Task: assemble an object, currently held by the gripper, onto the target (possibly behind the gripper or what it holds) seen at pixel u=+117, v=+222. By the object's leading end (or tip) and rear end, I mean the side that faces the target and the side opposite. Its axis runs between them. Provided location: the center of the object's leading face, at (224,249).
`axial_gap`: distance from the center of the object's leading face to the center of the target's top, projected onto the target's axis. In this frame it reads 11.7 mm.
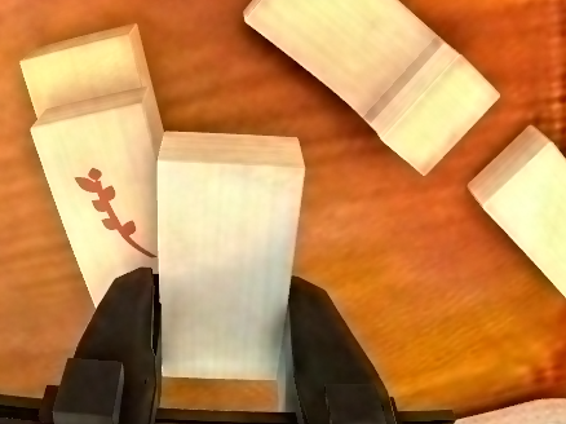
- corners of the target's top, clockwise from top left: (27,127), (143,101), (199,305), (99,321)
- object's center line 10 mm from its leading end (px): (224,274)
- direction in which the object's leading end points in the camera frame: [-0.04, -0.53, 0.85]
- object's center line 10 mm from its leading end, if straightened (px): (225,272)
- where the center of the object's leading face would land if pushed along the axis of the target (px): (224,224)
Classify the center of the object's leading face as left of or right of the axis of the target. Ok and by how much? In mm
right, 28 mm
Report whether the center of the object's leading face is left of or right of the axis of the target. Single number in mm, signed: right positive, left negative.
28
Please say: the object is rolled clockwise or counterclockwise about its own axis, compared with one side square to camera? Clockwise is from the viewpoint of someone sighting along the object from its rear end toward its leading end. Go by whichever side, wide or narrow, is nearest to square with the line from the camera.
clockwise
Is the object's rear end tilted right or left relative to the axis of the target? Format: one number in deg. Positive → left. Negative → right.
0.4
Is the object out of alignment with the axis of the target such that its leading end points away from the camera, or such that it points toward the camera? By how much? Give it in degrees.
toward, 2.3°
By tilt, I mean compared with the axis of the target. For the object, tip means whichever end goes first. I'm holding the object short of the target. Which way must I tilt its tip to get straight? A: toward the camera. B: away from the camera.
B
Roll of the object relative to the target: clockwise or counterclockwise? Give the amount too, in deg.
clockwise, 13.9°
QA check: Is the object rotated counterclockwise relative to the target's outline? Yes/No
No
